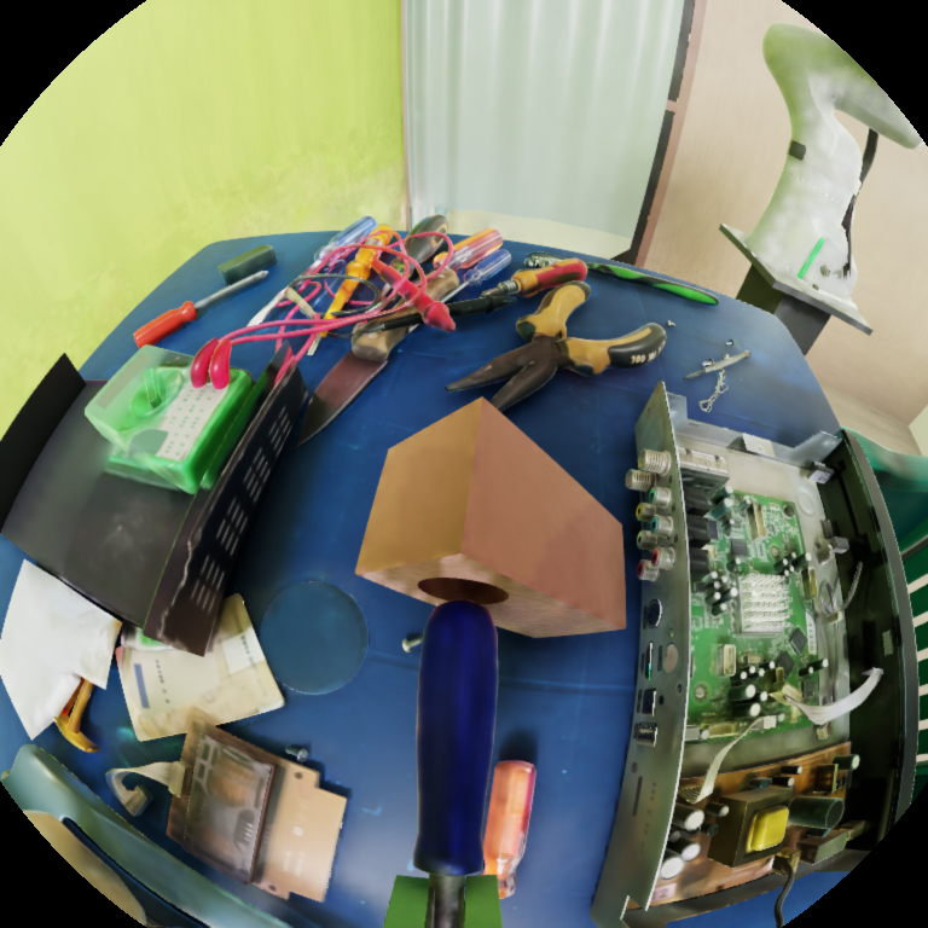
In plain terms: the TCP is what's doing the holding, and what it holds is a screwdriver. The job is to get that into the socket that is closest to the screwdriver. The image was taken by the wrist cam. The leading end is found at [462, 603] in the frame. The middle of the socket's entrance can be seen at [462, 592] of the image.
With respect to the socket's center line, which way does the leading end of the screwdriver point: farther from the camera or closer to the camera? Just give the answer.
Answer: farther

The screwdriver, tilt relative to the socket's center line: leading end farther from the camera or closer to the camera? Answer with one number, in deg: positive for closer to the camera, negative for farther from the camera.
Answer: -8

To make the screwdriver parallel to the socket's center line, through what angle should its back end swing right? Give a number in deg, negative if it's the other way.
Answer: -4

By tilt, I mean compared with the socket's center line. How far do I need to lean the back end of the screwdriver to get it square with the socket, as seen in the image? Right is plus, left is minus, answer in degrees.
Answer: -4°

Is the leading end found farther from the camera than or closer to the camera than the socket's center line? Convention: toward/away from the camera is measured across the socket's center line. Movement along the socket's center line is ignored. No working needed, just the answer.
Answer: farther

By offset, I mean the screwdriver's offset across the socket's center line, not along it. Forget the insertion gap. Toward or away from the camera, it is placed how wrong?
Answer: Too far away from the camera
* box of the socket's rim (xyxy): [417, 577, 509, 604]
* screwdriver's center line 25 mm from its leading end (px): [457, 695]
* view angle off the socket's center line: 75°
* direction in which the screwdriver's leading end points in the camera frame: [0.04, -0.74, 0.68]
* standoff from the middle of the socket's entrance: 2.4 mm
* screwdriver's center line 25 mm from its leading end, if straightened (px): [449, 696]
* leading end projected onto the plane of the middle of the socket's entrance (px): [463, 595]
